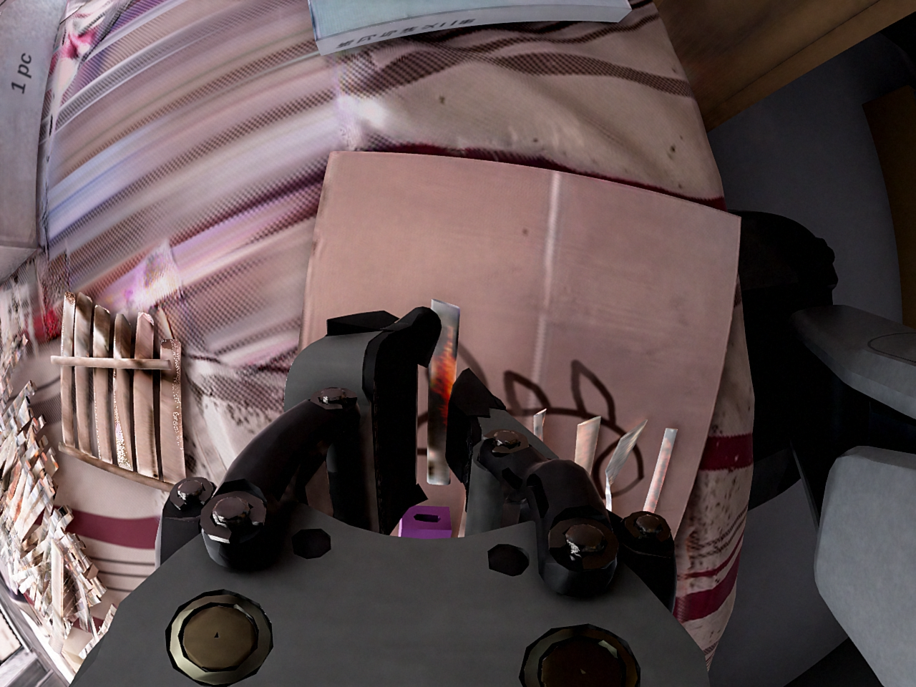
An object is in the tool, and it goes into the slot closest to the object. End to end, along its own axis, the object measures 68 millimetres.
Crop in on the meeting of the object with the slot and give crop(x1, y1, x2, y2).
crop(370, 420, 500, 550)
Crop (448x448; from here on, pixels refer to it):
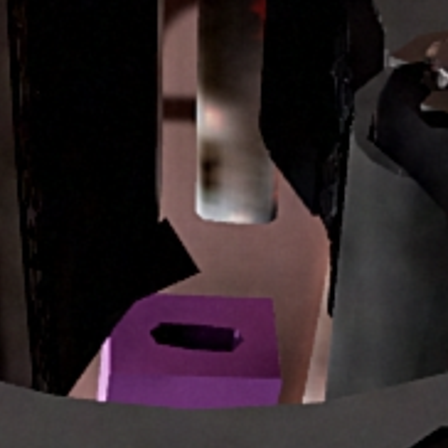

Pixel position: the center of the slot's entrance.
[196, 337]

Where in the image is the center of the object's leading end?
[236, 217]

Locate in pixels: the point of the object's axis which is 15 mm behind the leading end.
[242, 105]

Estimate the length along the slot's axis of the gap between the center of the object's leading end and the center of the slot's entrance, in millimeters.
8.6

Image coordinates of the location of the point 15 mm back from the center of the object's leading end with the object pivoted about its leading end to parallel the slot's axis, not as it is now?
[255, 116]

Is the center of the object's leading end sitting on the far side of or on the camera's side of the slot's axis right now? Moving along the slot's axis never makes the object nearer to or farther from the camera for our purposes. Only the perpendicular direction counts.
far side

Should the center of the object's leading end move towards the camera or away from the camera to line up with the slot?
towards

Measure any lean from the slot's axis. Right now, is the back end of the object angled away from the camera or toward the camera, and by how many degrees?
Away from the camera, 5.7 degrees

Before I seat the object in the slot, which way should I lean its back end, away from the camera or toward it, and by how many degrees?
Toward the camera, by 5.7 degrees.

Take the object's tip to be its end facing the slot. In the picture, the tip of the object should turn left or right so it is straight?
left

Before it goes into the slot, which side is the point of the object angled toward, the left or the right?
It's angled toward the right.

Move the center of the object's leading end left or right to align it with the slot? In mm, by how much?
1.8 mm left

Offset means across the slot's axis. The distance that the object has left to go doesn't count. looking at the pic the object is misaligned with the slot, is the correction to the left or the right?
to the left

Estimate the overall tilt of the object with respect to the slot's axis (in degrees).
8.3
